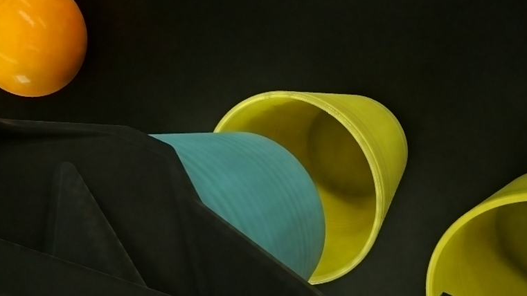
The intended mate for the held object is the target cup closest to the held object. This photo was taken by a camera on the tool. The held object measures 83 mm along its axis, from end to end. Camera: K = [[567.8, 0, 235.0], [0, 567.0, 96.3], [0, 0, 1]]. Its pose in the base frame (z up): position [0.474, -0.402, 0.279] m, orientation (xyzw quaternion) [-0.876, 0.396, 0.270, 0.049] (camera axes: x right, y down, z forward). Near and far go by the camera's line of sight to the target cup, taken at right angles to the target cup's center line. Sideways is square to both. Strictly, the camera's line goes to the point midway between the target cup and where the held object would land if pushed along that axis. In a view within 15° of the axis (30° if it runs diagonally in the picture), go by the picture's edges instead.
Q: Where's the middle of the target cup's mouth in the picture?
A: [285, 189]

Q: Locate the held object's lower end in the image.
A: [248, 214]

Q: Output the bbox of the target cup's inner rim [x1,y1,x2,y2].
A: [208, 97, 375, 279]

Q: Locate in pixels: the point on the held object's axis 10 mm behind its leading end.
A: [233, 223]

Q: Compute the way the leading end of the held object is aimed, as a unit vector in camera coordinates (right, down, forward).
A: [0.52, -0.11, 0.85]

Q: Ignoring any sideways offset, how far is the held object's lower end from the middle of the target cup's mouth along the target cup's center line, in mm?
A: 41 mm

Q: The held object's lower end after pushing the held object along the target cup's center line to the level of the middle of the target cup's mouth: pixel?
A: [300, 182]

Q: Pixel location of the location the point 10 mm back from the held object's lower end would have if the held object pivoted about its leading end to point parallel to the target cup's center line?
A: [233, 223]

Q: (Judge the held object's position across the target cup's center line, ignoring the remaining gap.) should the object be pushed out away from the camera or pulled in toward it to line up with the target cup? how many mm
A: pushed out away from the camera, 8 mm

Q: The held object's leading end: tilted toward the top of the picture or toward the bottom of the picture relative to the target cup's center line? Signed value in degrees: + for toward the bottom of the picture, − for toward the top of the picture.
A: 1

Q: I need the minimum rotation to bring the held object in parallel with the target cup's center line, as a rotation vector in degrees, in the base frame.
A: [1, 0, 0]

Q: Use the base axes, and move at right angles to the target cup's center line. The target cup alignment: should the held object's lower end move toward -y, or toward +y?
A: +y

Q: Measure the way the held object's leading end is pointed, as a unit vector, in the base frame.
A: [-0.01, -0.01, -1.00]

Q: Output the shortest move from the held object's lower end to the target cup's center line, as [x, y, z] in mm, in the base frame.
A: [-7.2, 2.7, 0.0]
